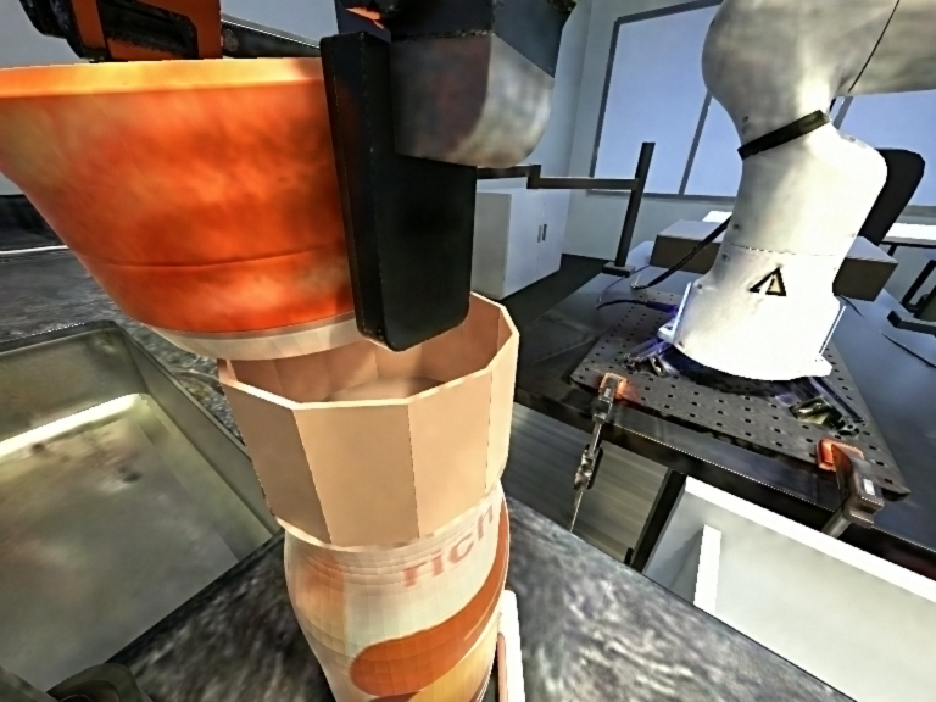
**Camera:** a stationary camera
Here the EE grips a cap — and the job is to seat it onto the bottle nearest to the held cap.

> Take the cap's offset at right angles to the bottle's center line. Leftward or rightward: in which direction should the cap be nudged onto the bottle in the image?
Rightward

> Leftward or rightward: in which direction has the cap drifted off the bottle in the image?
Leftward

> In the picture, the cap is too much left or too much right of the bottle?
Too much left

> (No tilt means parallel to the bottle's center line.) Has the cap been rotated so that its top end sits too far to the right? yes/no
no

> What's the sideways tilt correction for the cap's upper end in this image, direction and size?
Right, 6.2°

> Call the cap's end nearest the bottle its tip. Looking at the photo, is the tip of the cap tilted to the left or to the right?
To the right.

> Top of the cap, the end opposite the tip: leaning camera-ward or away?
Camera-ward

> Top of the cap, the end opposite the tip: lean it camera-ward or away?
Away

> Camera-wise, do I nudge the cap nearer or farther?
nearer

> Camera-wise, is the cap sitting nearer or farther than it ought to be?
farther
